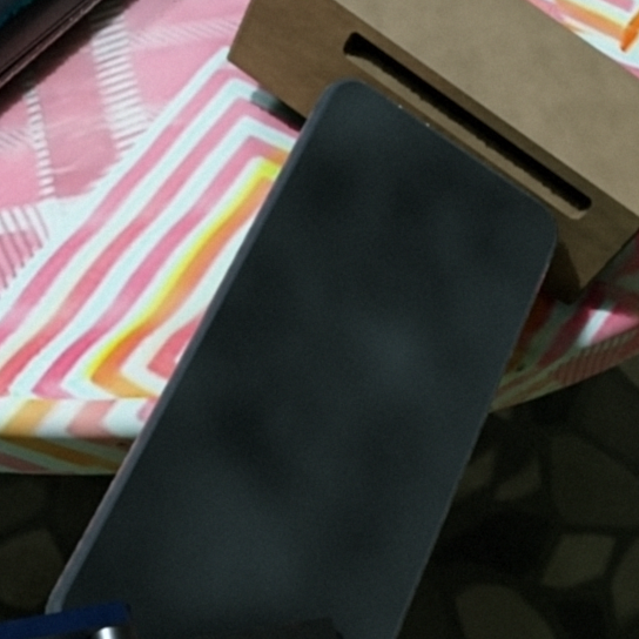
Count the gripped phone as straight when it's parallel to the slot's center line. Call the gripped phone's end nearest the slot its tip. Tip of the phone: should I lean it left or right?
Right.
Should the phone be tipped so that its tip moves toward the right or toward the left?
Its tip should move toward the right.
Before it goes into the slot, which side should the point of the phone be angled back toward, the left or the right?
It should be angled back toward the right.
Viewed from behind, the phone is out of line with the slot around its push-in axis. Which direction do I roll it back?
Counterclockwise
